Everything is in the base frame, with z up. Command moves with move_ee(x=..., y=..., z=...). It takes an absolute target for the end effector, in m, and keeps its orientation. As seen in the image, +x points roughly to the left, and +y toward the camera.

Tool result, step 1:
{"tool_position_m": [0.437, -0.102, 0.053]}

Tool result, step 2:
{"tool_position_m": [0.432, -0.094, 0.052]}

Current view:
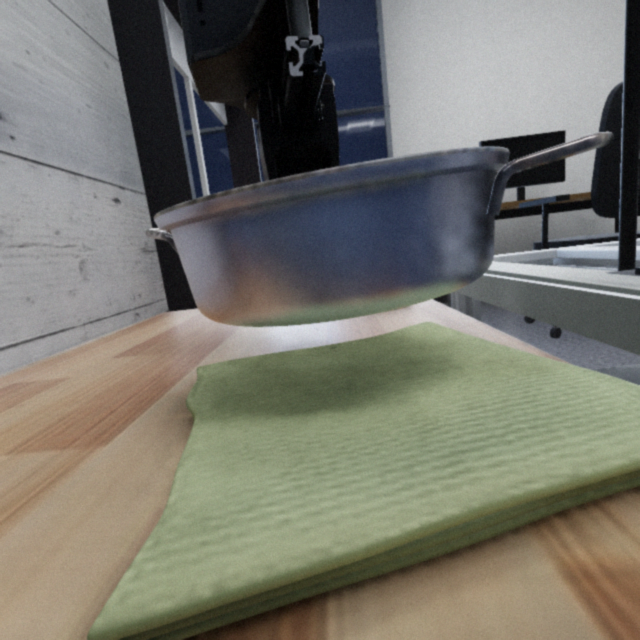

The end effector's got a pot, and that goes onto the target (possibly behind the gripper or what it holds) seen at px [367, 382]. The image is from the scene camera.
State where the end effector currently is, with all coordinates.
[0.432, -0.094, 0.052]
